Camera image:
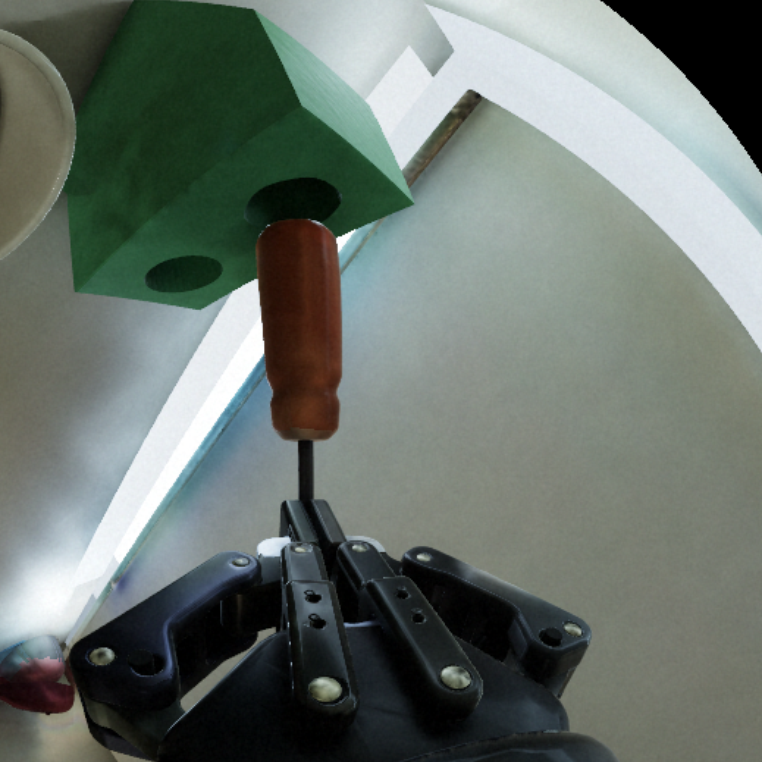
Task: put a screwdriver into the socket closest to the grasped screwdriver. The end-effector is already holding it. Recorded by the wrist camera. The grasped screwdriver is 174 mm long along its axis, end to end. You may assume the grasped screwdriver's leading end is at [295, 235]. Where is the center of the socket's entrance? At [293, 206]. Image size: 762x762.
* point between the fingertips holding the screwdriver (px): [304, 522]
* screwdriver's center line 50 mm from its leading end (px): [303, 346]
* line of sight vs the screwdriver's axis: 60°
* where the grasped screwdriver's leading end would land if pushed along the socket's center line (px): [293, 227]
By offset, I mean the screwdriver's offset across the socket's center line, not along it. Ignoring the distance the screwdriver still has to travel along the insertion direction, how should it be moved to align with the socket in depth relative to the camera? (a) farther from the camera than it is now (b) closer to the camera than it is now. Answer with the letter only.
b
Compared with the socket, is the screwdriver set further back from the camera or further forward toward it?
Further back
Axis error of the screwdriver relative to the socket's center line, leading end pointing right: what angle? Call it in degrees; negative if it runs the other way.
9
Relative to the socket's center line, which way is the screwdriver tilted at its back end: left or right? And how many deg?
left, 9°
